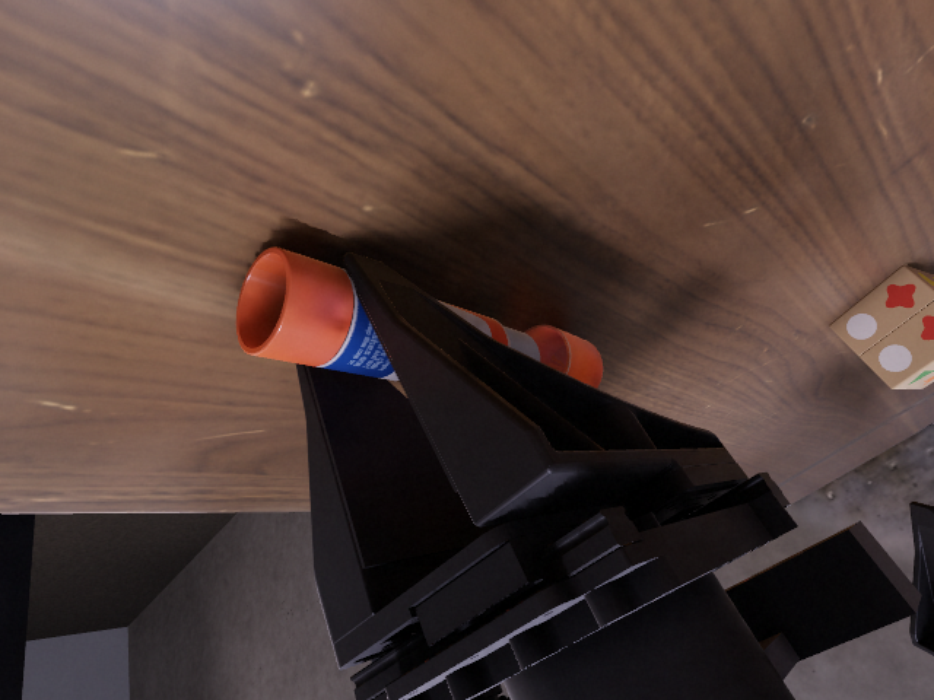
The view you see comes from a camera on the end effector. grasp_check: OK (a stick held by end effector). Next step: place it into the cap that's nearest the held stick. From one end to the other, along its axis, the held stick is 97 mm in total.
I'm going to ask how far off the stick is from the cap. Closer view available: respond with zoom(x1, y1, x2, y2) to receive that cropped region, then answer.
zoom(340, 190, 630, 480)
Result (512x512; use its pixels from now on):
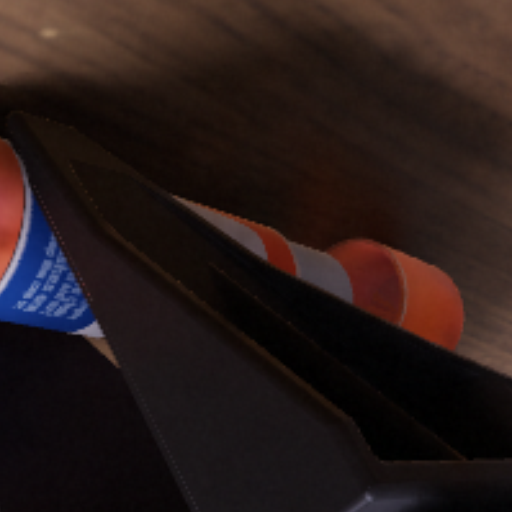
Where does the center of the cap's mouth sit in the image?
(349, 300)
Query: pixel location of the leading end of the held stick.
(305, 308)
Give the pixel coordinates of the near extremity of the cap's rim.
(397, 315)
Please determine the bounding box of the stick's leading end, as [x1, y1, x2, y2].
[261, 251, 353, 366]
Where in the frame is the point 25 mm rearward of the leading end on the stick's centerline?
(222, 287)
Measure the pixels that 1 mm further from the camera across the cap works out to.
3.8
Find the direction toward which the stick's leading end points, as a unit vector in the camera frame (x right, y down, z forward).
[0.68, 0.18, 0.71]
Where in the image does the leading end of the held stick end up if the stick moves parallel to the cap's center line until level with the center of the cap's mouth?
(334, 316)
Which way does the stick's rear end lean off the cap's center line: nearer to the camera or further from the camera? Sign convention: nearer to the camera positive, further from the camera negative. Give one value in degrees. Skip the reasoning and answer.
0
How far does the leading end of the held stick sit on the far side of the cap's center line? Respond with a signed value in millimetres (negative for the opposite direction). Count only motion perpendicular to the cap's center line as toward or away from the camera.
2
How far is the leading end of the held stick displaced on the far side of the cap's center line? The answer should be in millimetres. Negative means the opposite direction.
2
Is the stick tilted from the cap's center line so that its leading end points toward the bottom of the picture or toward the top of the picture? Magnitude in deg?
1° up
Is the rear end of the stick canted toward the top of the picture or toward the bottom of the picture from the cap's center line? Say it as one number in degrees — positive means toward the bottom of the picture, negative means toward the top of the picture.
1
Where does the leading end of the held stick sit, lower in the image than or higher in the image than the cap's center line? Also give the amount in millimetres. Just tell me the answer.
4 mm lower
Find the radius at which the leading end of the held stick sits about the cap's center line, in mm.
5
